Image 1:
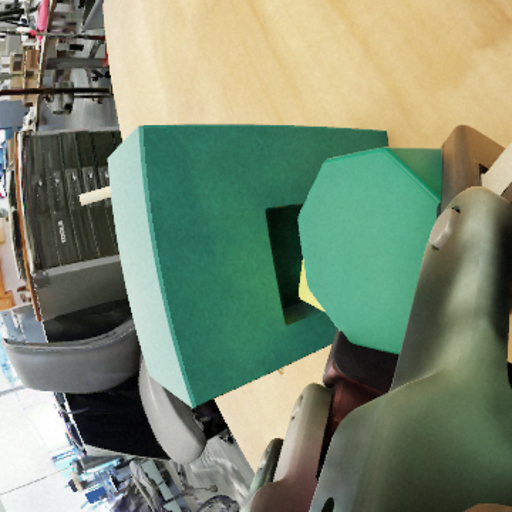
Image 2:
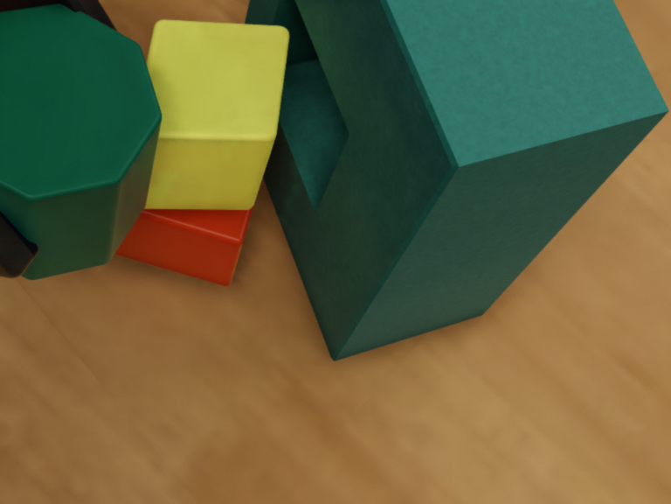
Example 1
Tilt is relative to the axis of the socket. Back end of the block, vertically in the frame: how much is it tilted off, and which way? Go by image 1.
2.4°, down

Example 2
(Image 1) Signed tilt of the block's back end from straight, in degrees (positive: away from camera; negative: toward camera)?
-1.5°

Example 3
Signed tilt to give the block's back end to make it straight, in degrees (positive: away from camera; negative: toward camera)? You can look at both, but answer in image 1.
+1.5°

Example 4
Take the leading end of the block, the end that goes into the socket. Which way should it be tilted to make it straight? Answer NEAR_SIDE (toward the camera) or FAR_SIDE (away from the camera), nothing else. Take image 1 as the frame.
NEAR_SIDE

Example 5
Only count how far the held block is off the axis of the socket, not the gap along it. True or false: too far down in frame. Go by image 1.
False

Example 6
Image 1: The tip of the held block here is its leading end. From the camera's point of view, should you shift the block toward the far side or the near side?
The far side

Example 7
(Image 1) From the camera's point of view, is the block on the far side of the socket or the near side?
The near side
